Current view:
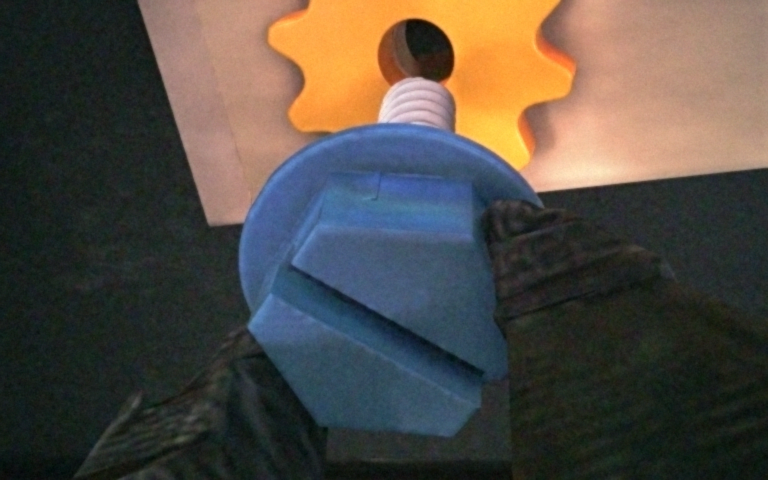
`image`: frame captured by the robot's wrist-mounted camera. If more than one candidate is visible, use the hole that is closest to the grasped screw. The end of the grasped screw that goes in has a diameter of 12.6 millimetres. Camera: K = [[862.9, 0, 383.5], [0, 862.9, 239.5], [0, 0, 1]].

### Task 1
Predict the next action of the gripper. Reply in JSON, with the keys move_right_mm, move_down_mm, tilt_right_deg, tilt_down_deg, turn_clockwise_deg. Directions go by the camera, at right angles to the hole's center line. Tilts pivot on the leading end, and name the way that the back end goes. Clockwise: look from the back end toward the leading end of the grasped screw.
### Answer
{"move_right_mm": -3.8, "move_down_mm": -3.8, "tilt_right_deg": -10, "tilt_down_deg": -4, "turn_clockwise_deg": 0}
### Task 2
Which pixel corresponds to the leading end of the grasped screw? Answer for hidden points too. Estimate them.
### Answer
x=414, y=111
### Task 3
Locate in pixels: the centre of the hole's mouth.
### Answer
x=415, y=58
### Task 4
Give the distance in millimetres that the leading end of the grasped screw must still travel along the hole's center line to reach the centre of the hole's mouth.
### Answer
17.4 mm
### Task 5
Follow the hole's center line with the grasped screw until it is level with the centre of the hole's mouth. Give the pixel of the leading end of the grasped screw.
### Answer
x=436, y=82
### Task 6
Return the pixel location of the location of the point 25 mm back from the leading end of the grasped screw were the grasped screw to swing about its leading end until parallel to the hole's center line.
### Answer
x=372, y=167
